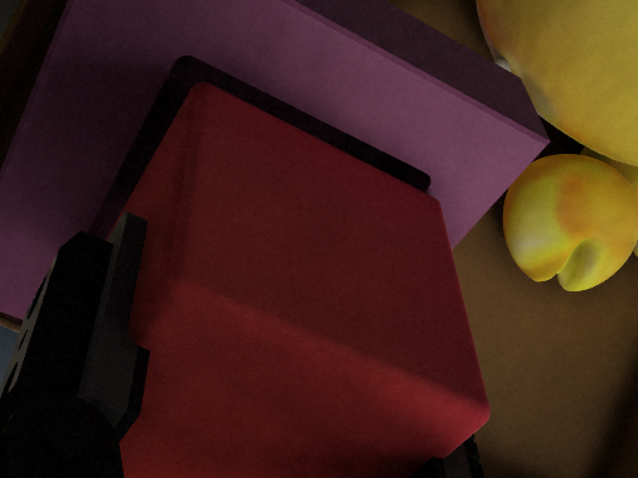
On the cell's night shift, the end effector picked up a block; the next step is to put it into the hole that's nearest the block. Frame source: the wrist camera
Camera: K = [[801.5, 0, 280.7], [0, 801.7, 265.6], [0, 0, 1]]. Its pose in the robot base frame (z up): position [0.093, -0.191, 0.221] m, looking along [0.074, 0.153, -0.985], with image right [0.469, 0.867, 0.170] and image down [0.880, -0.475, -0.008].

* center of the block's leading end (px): (256, 238)
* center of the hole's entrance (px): (246, 222)
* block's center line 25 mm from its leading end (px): (254, 333)
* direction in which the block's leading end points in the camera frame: [-0.01, -0.65, 0.76]
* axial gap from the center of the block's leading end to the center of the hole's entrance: 2.7 mm
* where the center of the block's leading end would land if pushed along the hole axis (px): (257, 229)
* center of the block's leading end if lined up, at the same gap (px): (245, 231)
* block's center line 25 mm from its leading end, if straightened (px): (252, 332)
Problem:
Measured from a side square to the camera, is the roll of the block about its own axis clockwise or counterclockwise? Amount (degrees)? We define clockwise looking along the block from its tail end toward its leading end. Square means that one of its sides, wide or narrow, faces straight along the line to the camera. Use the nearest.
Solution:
28 degrees clockwise
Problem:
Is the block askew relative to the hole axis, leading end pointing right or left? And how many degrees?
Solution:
1 degree left
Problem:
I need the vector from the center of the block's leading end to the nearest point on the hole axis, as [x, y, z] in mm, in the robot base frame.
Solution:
[-2.2, -1.4, 0.7]
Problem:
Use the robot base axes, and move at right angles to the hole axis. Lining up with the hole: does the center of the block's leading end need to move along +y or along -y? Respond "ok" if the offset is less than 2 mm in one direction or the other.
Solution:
ok
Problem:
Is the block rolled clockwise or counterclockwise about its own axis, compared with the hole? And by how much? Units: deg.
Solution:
1 degree clockwise
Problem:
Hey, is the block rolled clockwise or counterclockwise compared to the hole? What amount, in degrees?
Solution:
1 degree clockwise
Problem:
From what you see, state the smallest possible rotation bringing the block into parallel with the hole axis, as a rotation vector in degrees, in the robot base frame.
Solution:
[0, 0, 0]
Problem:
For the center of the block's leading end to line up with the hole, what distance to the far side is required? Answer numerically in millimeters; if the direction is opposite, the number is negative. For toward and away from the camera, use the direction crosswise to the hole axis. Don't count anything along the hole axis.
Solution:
-1.5
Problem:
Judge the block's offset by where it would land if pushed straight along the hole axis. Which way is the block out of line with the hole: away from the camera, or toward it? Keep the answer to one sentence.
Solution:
It is out of line away from the camera.
